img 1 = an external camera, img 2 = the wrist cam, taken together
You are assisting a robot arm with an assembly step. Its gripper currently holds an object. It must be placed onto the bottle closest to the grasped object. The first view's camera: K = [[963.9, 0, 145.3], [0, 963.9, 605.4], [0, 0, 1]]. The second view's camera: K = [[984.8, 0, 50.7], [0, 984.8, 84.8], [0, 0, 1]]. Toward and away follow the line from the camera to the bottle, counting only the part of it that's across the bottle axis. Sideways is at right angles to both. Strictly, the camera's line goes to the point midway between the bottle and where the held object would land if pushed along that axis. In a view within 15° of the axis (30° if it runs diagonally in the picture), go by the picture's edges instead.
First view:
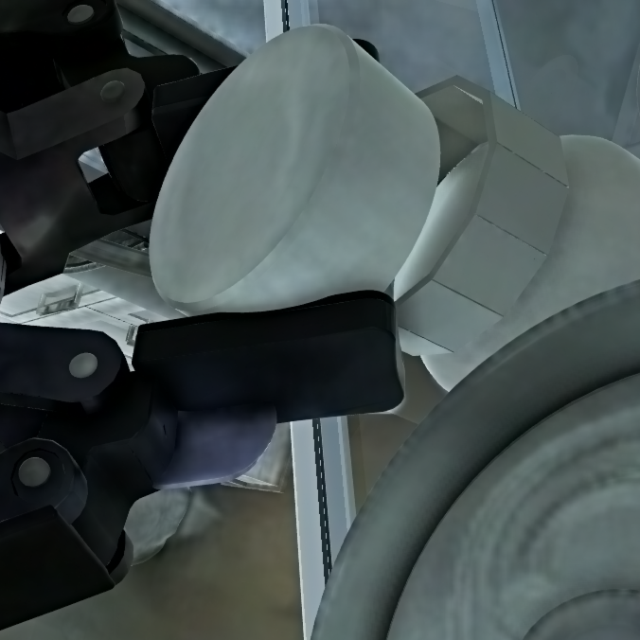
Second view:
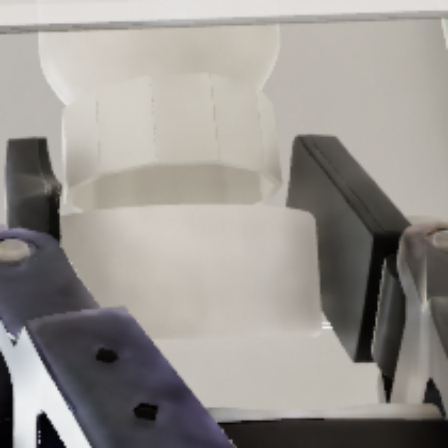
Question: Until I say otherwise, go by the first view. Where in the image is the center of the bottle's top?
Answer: [397, 203]

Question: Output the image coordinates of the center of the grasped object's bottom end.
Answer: [323, 229]

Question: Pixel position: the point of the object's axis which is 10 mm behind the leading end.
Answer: [278, 197]

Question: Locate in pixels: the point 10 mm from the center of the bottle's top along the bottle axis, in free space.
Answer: [347, 176]

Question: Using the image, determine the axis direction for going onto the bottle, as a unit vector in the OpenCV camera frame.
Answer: [0.86, 0.22, 0.46]

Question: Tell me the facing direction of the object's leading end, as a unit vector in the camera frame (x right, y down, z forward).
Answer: [0.78, 0.26, 0.57]

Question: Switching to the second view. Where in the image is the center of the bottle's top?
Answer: [171, 196]

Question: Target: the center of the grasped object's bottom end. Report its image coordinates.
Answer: [175, 221]

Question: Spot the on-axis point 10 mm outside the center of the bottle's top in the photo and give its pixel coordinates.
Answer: [175, 252]

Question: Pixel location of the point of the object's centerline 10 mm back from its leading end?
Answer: [178, 284]

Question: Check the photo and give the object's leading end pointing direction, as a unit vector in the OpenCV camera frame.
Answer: [-0.02, -0.97, 0.25]

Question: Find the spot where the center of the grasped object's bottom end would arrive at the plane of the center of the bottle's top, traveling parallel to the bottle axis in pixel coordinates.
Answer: [172, 180]

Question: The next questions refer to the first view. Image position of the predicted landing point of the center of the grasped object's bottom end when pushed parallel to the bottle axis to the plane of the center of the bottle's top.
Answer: [356, 246]

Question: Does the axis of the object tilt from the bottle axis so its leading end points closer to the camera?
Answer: No

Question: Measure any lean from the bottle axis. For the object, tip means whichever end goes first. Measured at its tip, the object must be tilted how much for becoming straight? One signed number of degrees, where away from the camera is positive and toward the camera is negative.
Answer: -5°

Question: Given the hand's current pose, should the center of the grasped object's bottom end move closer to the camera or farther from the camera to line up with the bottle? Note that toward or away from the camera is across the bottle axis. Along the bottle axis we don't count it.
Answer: Closer

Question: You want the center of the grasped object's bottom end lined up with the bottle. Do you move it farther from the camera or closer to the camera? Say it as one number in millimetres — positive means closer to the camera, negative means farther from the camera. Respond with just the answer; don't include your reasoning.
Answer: +4.4

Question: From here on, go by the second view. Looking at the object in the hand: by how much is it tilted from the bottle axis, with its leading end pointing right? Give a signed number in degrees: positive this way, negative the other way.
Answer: +2

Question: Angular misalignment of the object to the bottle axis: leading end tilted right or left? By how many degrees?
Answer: 2° right
